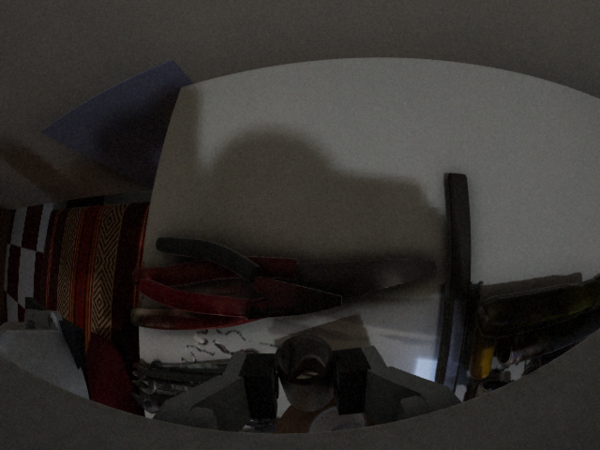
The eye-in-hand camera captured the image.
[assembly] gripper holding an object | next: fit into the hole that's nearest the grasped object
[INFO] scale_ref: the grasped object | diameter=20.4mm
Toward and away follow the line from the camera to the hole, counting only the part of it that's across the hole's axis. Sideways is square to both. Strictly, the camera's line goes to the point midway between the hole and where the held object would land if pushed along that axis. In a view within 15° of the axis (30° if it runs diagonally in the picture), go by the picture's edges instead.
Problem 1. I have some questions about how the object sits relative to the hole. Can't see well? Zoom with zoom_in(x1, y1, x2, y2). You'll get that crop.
zoom_in(230, 300, 380, 450)
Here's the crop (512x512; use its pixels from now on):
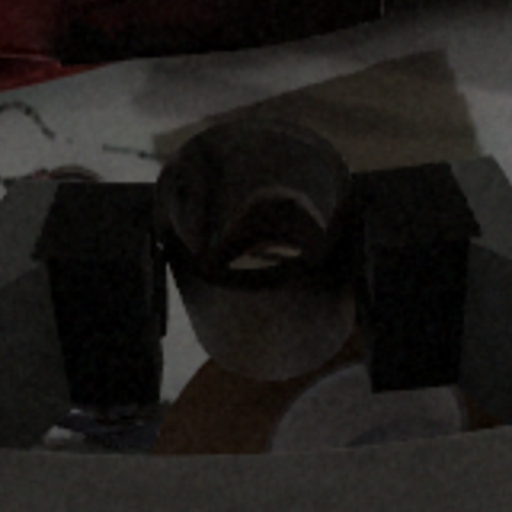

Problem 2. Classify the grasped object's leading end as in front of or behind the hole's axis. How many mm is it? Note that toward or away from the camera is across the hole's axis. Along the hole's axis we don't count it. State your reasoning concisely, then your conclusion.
Leading end at (273, 306), hole at (363, 438)
Gap along the axis ≈ 15.2 mm
Pushed straight in, it lands at (316, 371)
Its miss has a component of 81.9 px away from the viewer
Scale that way ≈ 5.96 px/mm
Offset = 81.9 / 5.96 = 13.7 mm
=> behind, 13.7 mm

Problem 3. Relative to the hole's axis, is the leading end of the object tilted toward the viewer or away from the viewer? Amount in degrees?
away, 20 degrees

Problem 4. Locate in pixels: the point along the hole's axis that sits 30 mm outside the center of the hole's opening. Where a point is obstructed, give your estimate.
(272, 301)

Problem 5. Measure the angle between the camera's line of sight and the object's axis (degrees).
26 degrees

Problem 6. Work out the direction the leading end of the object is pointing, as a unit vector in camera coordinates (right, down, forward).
[0.11, 0.88, 0.47]

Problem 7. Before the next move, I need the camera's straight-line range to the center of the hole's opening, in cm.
11.7 cm
